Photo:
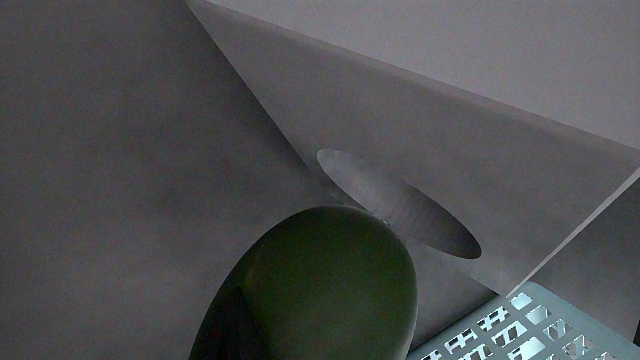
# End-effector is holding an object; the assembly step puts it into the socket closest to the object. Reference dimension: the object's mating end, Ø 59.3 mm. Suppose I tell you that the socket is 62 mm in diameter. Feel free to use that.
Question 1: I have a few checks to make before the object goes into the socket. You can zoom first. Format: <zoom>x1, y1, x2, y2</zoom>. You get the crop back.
<zoom>310, 60, 610, 360</zoom>
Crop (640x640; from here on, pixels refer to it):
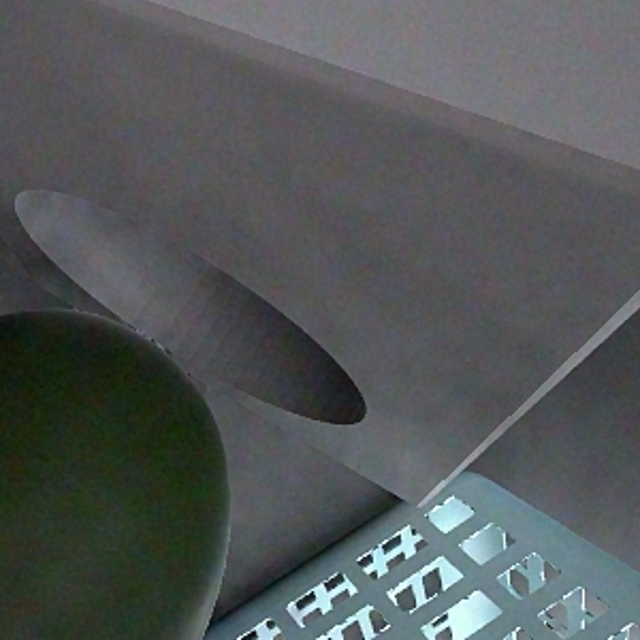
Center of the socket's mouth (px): [175, 311]
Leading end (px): [146, 338]
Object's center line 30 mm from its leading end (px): [45, 491]
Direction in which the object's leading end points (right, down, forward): [0.56, -0.82, 0.09]
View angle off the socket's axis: 77°
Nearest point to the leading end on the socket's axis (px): [159, 336]
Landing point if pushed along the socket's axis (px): [161, 314]
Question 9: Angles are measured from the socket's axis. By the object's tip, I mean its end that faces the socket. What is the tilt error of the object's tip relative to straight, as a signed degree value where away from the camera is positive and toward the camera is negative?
-5°
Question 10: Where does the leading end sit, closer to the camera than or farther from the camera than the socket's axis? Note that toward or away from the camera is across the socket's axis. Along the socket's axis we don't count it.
Farther
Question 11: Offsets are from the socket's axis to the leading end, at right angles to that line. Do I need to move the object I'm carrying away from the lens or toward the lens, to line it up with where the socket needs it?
I need to move it toward the lens.
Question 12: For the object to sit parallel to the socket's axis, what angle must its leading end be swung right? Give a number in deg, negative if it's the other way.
0
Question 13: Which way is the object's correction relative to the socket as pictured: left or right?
Right
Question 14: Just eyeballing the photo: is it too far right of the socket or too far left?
It's too far left.
